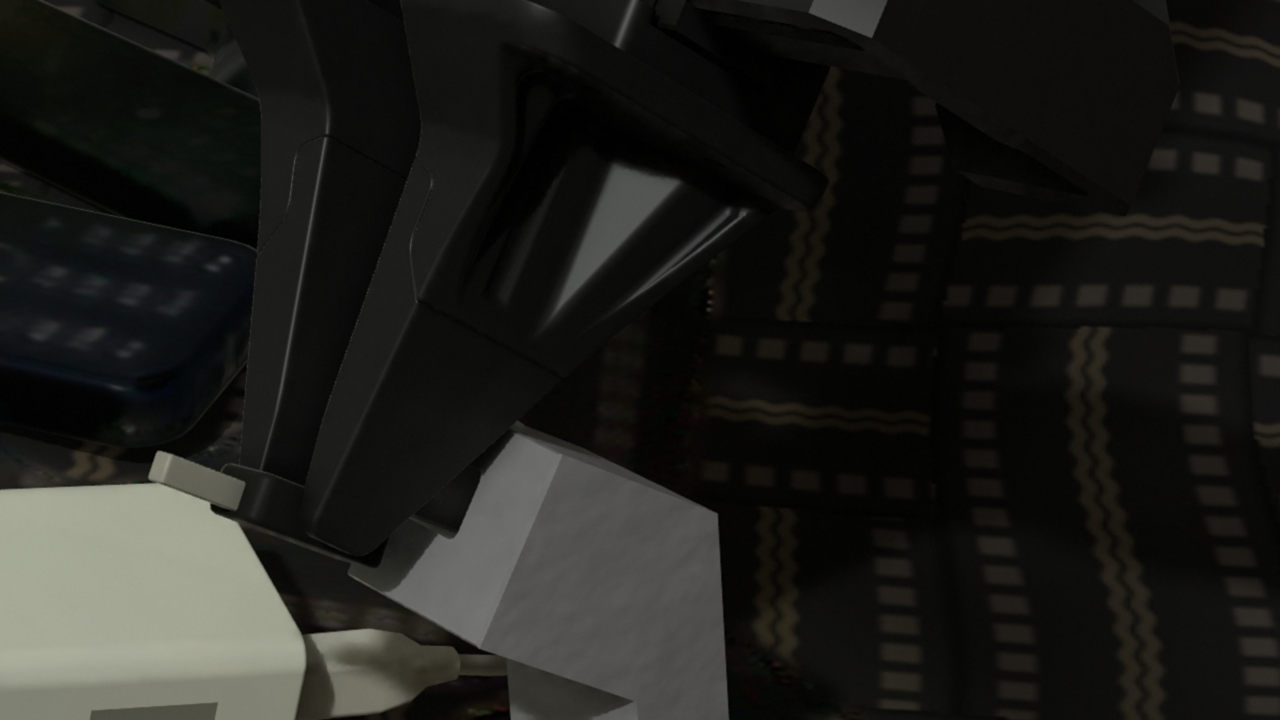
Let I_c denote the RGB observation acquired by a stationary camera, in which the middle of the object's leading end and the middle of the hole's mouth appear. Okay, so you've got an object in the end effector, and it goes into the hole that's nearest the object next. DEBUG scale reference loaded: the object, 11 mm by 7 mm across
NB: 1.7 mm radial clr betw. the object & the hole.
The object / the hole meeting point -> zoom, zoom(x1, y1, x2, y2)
zoom(100, 300, 520, 720)
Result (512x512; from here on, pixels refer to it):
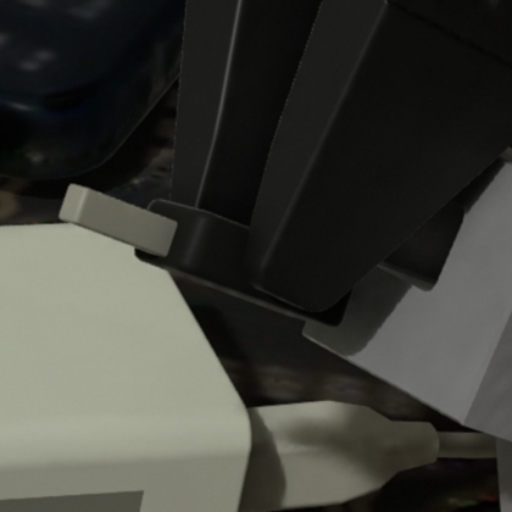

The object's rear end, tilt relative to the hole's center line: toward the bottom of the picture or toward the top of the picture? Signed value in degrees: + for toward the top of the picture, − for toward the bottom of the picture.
1

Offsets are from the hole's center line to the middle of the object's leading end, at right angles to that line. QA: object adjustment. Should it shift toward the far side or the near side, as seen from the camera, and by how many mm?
Near side, 3 mm

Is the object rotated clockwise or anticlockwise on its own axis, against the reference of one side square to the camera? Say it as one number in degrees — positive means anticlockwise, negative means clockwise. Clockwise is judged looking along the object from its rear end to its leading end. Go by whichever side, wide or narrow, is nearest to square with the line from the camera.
3

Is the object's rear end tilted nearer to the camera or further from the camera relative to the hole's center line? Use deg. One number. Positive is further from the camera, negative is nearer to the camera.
0

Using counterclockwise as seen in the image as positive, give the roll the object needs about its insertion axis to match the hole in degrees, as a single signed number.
-8

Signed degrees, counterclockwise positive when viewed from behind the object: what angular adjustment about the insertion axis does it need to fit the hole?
-8

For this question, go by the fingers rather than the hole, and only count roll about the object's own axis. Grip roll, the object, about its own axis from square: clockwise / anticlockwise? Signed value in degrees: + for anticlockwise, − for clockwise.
2

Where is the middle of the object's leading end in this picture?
(326, 294)

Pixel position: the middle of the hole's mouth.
(413, 233)

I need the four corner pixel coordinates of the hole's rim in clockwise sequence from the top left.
(395, 171), (468, 209), (431, 295), (359, 256)

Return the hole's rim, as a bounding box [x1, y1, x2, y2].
[359, 171, 468, 295]

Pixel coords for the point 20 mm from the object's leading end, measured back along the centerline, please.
(192, 243)

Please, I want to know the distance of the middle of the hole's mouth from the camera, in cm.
60.9 cm

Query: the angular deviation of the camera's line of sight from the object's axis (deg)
51°

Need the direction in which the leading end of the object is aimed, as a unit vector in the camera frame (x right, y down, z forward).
[0.69, 0.30, 0.66]

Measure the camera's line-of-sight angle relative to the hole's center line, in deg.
51°

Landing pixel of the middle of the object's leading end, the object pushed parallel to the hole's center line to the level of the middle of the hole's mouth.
(367, 308)

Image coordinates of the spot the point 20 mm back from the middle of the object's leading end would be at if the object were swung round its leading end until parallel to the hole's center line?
(190, 246)

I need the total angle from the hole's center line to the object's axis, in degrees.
1°
